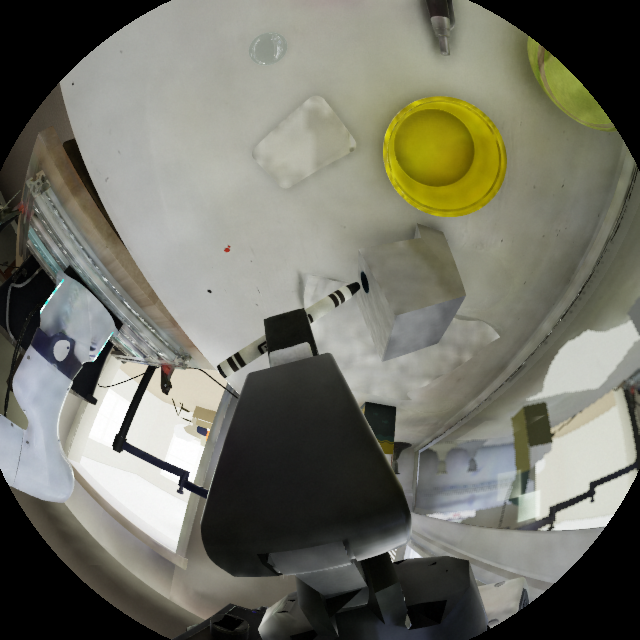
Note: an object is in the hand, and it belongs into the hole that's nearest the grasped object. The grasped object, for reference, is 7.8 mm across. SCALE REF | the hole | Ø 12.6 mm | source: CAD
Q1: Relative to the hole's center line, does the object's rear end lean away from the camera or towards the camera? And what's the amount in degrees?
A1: towards, 16 deg
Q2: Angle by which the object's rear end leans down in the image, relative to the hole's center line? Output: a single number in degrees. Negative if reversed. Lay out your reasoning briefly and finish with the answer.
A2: Leading end at [358, 284]
50 mm back along its center line: [284, 331]
If it were straight, that would be at [273, 306]
The difference has a component of 25.4 px down in the image
At about 1.88 px/mm, that's 25.4 / 1.88 = 13.5 mm
Its rear end leans asin(13.5 / 50) = 16° that way, so its leading end points up in the image
=> 16
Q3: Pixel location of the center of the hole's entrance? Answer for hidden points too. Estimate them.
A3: [364, 282]
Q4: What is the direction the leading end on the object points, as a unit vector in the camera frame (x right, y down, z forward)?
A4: [0.80, -0.52, 0.31]
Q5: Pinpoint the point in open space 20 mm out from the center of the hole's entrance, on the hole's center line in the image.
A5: [330, 290]
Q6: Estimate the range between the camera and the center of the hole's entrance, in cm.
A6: 13.6 cm
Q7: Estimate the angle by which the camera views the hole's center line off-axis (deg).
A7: 74 deg
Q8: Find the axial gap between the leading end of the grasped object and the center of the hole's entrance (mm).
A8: 2.5 mm
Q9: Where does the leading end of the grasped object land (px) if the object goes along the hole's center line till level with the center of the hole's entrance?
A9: [362, 283]
